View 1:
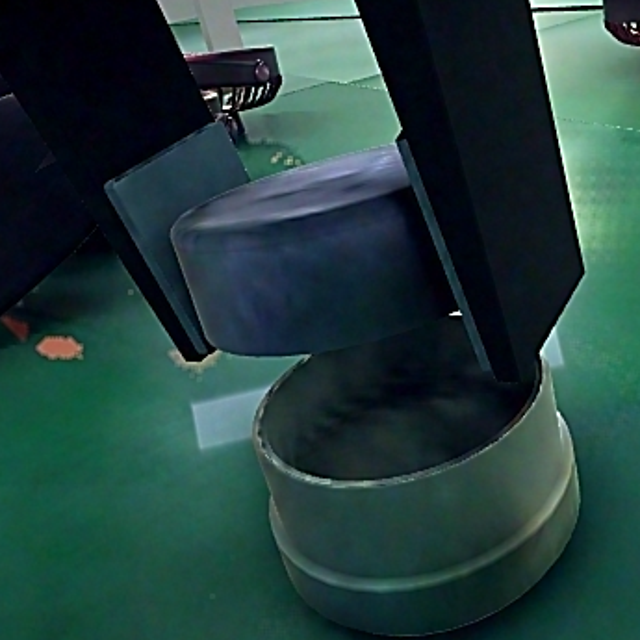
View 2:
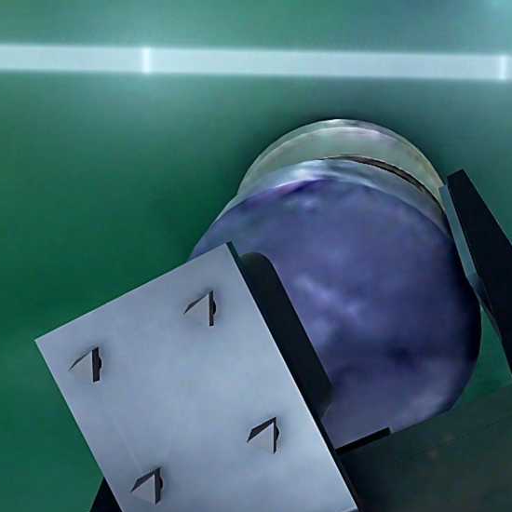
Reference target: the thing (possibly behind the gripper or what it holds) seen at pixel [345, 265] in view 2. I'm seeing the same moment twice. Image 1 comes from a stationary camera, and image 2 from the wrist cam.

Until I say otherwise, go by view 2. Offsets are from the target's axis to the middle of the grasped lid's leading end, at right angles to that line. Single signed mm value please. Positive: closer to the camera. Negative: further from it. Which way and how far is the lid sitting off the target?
1.4
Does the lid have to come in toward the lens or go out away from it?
out
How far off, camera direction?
1.4 mm too close to the camera.
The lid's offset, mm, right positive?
-3.8 mm
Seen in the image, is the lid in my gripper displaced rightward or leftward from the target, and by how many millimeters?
Leftward, 3.8 mm
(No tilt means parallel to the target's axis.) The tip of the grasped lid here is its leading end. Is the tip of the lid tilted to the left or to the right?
The tip is tilted to the right.
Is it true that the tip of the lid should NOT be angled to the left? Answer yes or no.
no
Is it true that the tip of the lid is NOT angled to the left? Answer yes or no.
yes
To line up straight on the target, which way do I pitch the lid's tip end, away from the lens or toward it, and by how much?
Toward the lens, 2°
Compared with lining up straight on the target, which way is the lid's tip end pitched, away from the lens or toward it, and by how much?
Away from the lens, 2°
